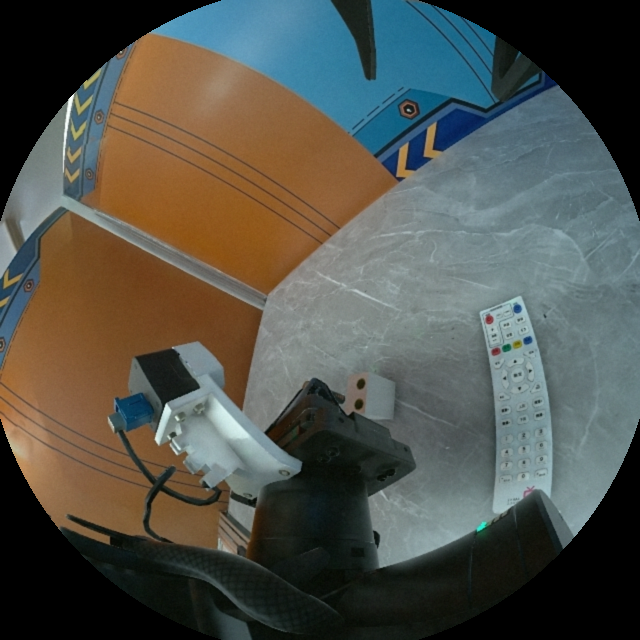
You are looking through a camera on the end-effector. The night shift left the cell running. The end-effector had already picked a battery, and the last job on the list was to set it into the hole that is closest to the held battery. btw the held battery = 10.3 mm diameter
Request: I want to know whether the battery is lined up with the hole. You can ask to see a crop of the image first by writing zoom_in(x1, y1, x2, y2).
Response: zoom_in(300, 350, 400, 450)
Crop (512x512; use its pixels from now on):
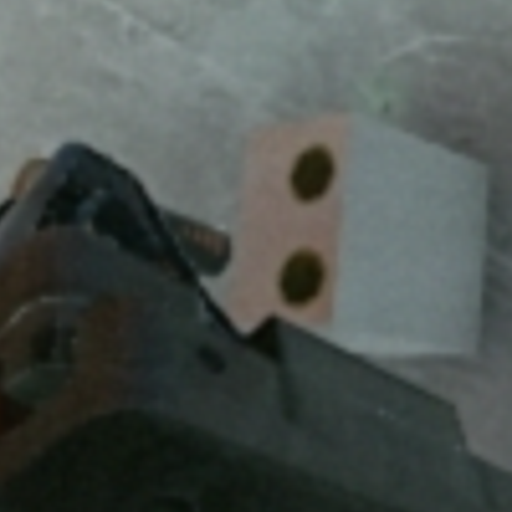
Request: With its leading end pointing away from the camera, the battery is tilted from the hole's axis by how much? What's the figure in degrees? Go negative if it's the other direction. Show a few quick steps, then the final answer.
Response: Leading end at x=216, y=254
30 mm back along its center line: x=89, y=208
If it were straight, that would be at x=91, y=219
The difference has a component of 4.5 px away from the camera
At about 3.49 px/mm, that's 4.5 / 3.49 = 1.3 mm
Its back end leans asin(1.3 / 30) = 2° that way, so its leading end points towards the camera
=> -2
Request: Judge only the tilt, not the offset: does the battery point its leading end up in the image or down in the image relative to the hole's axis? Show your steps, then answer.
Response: Leading end at x=216, y=254
30 mm back along its center line: x=89, y=208
If it were straight, that would be at x=91, y=219
The difference has a component of 9.4 px up in the image
At about 5.79 px/mm, that's 9.4 / 5.79 = 1.6 mm
Its back end leans asin(1.6 / 30) = 3° that way, so its leading end points down in the image
=> down
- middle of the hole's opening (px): x=301, y=278
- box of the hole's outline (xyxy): [280, 251, 322, 305]
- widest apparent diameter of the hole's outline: 54 px
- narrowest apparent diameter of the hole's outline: 40 px
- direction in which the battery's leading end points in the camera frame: [0.77, 0.45, 0.45]
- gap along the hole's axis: 23.8 mm
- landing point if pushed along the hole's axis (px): x=301, y=276
